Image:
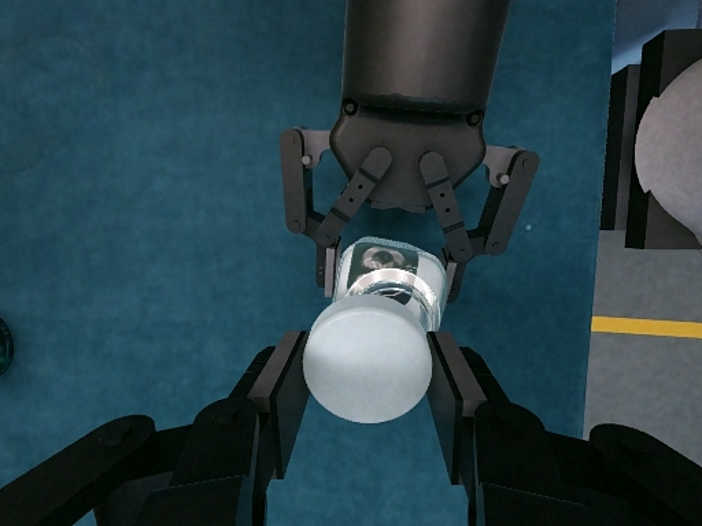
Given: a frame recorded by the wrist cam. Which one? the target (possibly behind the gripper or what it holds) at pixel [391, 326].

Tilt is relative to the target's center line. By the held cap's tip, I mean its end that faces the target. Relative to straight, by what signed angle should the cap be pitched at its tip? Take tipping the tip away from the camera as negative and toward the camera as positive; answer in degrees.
-9°

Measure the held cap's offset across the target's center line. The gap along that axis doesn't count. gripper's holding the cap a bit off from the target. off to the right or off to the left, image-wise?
to the left
